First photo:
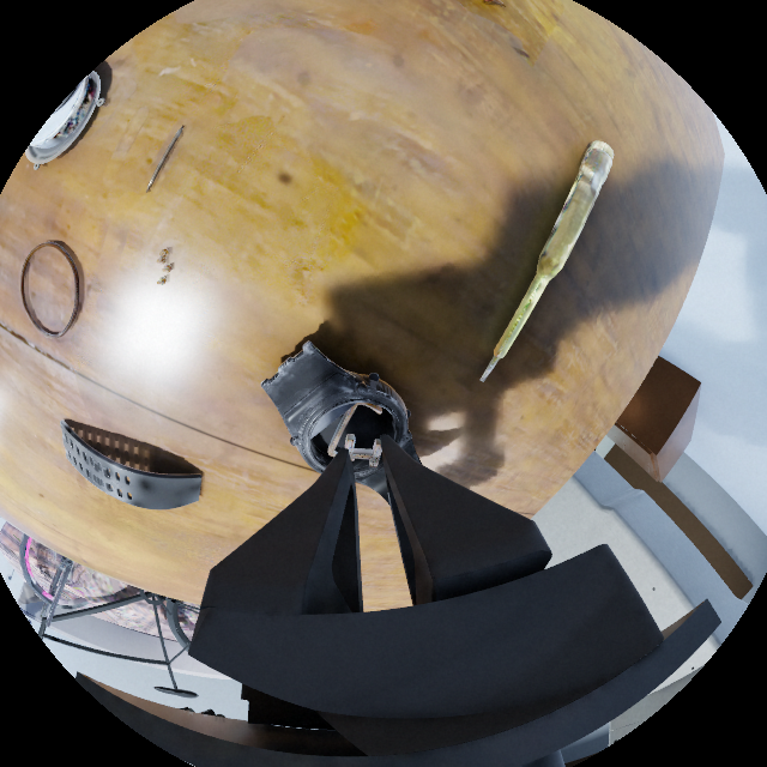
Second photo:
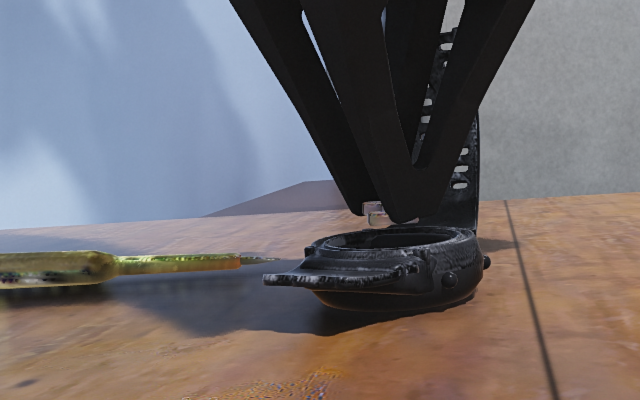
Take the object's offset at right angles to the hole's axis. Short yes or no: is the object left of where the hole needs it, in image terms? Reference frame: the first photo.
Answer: No
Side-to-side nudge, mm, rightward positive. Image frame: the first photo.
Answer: -1.7 mm
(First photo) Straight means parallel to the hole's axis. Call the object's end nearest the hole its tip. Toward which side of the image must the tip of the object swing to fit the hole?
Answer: Left
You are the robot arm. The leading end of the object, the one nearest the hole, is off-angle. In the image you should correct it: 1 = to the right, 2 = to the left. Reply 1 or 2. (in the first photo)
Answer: 2
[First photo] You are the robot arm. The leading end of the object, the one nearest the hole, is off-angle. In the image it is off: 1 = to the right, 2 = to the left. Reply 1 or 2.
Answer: 1
